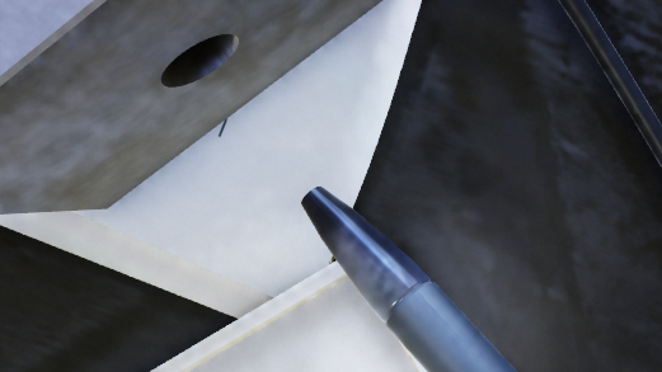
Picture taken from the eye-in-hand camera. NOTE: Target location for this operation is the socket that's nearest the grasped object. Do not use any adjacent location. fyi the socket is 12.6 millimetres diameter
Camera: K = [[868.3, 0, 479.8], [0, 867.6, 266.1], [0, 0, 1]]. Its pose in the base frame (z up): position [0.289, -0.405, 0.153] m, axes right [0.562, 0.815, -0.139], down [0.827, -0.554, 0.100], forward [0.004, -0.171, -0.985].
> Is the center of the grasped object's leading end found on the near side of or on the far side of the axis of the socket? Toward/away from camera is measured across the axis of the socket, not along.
far side

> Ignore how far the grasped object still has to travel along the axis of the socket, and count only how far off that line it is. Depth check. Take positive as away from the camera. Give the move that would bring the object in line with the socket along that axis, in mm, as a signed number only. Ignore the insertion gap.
-0.9

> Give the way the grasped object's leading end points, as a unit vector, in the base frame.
[-0.97, -0.19, -0.17]

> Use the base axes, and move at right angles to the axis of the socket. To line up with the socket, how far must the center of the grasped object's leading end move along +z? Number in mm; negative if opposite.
+1.6

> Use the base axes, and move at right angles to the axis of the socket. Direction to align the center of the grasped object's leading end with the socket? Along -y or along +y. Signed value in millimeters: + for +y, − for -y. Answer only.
-2.0

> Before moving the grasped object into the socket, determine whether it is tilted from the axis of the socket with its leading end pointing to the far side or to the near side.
far side

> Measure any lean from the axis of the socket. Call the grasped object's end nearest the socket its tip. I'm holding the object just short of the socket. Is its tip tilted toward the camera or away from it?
Away from the camera.

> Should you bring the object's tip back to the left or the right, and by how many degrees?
The right, 7°

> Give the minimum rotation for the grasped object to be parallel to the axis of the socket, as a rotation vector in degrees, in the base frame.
[0, 10, -11]

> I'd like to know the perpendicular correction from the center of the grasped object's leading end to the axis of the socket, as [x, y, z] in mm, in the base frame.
[0.0, -2.0, 1.6]

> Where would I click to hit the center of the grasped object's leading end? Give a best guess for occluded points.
x=312, y=196

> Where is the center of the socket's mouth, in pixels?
x=200, y=61

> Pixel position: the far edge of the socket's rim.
x=209, y=73

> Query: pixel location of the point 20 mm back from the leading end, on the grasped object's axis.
x=401, y=294

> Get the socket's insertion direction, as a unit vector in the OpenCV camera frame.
[-0.56, -0.83, 0.00]

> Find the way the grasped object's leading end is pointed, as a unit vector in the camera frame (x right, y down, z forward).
[-0.67, -0.71, 0.19]

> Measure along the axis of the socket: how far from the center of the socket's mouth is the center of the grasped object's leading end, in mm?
24.9 mm

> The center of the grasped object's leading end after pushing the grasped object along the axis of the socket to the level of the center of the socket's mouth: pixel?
x=215, y=54
